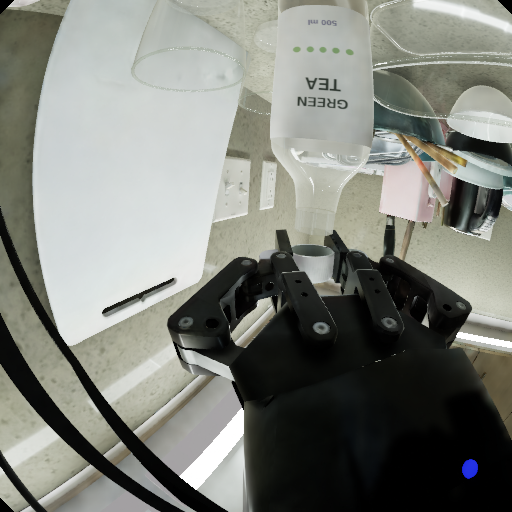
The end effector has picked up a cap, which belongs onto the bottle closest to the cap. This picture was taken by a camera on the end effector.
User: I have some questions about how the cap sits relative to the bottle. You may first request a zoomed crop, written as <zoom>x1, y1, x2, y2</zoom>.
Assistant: <zoom>280, 200, 380, 300</zoom>
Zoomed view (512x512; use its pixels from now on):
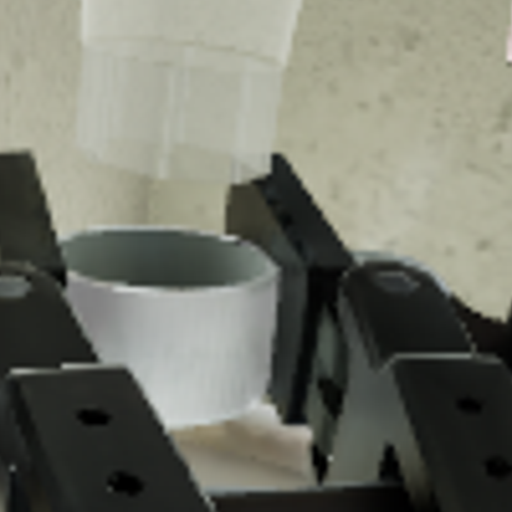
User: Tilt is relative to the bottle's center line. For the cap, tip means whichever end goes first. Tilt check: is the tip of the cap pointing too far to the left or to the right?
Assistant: left
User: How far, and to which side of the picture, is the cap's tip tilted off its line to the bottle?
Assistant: 4° to the left
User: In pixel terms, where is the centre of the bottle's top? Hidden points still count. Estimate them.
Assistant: (170, 159)
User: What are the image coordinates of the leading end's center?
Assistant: (158, 256)
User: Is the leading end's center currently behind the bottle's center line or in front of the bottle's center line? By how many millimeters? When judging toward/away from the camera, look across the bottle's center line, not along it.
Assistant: Can't tell exactly from this view: somewhere between 15.0 mm in front and 2.0 mm in front. A closer look or another angle would help.
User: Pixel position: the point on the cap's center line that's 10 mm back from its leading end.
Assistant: (154, 332)
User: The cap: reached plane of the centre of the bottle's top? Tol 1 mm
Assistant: No
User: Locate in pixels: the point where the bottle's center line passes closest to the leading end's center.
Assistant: (159, 242)
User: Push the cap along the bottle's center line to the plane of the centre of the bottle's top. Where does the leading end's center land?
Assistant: (170, 169)
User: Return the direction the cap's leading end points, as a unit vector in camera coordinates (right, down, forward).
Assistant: [-0.01, -0.95, -0.31]
